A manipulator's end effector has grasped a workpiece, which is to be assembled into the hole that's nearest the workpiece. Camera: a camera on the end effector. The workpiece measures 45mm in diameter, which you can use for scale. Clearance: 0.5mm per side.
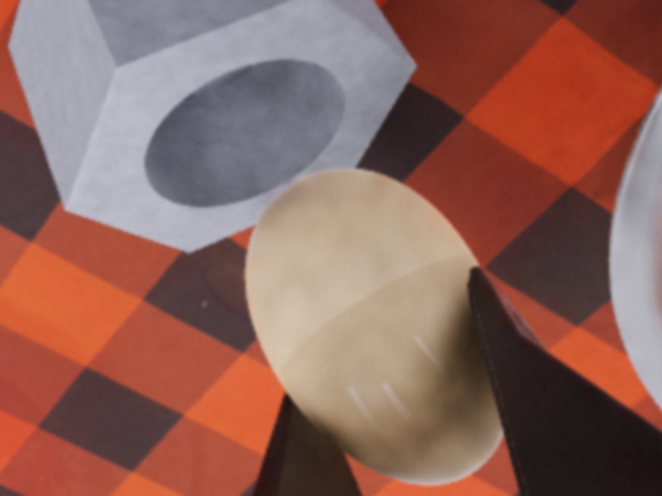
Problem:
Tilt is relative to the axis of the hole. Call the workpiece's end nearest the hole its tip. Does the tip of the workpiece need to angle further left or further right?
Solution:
Further right

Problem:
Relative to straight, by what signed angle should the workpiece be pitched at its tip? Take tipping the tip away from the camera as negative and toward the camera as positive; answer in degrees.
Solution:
-14°

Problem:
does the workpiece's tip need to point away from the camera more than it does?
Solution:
yes

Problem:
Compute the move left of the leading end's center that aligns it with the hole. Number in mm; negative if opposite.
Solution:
4

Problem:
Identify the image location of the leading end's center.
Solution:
[295, 187]

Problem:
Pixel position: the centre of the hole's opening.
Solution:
[247, 137]

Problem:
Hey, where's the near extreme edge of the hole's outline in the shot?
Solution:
[216, 77]

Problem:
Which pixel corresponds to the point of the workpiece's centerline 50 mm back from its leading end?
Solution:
[427, 400]

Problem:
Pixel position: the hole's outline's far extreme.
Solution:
[274, 188]

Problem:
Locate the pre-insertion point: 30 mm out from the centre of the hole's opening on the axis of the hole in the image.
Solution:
[303, 248]

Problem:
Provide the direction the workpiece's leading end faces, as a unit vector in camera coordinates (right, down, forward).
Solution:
[-0.51, -0.79, 0.34]

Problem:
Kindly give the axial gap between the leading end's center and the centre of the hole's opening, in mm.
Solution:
16 mm

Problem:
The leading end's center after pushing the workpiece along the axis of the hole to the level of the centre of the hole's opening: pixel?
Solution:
[265, 129]

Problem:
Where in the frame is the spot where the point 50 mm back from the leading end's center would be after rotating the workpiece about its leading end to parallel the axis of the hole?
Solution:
[404, 398]

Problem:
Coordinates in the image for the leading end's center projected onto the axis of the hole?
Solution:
[276, 195]
